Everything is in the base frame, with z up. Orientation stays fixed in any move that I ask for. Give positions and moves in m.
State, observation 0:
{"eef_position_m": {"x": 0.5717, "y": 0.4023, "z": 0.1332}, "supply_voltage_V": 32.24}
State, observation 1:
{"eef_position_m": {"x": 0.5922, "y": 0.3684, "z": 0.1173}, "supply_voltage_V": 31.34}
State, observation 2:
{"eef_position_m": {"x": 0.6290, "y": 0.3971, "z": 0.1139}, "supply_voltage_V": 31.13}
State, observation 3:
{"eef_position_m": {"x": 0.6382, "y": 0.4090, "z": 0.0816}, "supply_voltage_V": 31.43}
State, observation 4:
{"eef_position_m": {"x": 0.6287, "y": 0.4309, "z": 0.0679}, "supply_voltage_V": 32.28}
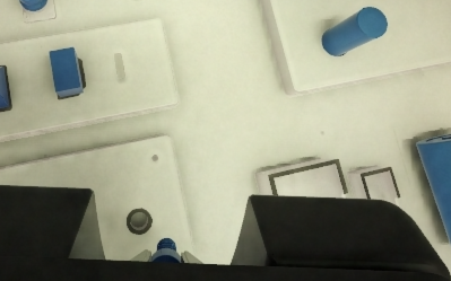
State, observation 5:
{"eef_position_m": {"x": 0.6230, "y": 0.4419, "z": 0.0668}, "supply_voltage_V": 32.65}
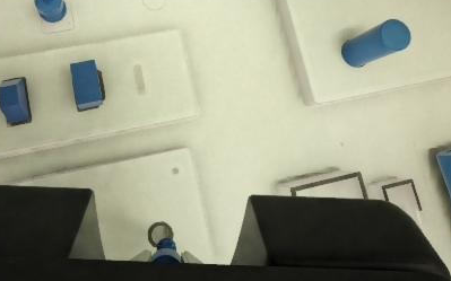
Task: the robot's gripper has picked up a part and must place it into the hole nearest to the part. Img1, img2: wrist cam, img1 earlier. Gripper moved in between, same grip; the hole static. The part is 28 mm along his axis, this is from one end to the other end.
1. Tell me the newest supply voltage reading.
32.65 V
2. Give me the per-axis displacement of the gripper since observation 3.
{"x": -0.0152, "y": 0.0329, "z": -0.0148}
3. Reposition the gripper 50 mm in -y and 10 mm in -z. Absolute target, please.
{"x": 0.6230, "y": 0.3919, "z": 0.0568}
